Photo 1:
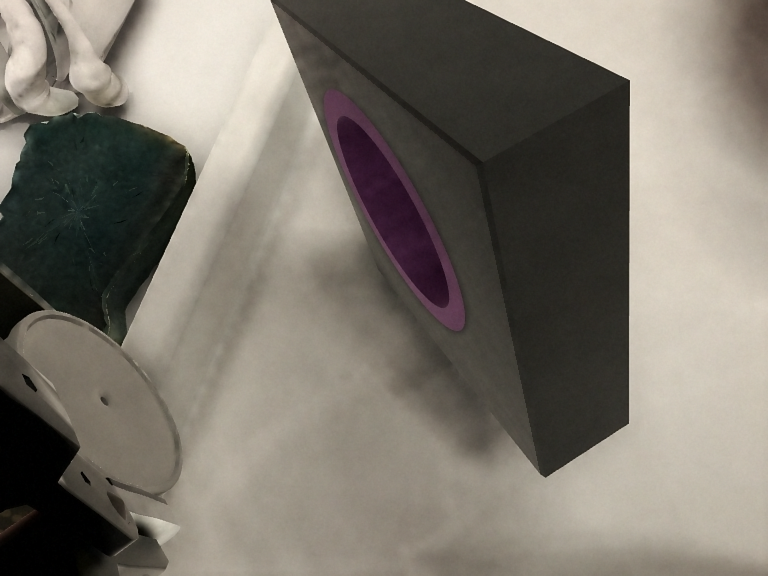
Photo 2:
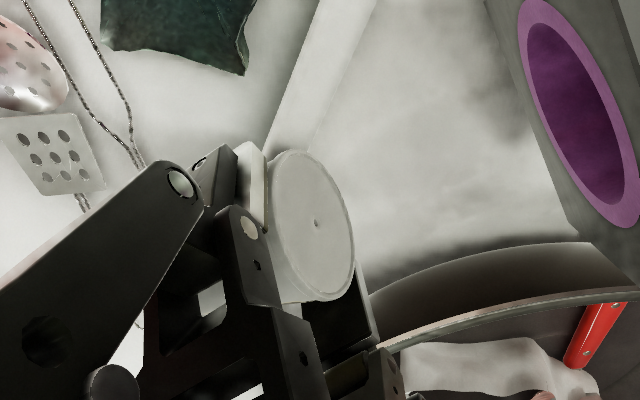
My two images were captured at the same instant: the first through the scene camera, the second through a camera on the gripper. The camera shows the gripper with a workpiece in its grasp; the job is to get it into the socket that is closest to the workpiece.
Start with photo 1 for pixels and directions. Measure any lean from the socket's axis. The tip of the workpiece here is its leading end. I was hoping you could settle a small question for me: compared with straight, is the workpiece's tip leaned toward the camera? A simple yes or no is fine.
Yes
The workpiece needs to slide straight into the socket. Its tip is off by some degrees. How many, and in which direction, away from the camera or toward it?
9 degrees, toward the camera.
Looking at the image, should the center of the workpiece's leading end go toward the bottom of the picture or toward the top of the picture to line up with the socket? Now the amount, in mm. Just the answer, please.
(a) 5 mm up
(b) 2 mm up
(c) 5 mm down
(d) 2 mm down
a
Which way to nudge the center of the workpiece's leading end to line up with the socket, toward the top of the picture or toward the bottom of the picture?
up
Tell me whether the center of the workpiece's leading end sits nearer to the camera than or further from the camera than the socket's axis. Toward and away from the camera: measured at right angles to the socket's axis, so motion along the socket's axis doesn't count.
further
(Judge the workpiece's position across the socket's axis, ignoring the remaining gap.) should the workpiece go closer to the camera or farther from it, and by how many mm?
closer to the camera, 2 mm
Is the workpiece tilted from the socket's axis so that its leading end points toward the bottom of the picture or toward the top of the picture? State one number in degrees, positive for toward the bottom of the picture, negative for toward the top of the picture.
-7
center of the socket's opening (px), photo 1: (390, 215)
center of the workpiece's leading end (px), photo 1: (109, 397)
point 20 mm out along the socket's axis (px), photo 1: (311, 259)
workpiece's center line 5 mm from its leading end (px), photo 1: (90, 411)
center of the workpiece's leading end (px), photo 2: (319, 221)
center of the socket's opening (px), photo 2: (569, 115)
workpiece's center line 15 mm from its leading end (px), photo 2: (278, 234)
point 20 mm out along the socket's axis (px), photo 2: (489, 149)
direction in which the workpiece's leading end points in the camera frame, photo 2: [0.85, -0.28, -0.45]
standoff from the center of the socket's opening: 71 mm
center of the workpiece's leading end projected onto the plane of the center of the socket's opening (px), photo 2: (565, 118)
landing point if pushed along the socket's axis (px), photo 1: (399, 233)
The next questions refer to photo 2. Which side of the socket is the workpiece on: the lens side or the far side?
the far side
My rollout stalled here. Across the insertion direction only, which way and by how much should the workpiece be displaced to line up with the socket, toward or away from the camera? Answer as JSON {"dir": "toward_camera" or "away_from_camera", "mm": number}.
{"dir": "toward_camera", "mm": 5}
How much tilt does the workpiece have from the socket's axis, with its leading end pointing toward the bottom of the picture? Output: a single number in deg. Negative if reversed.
+5
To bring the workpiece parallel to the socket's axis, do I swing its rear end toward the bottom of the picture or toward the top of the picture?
down
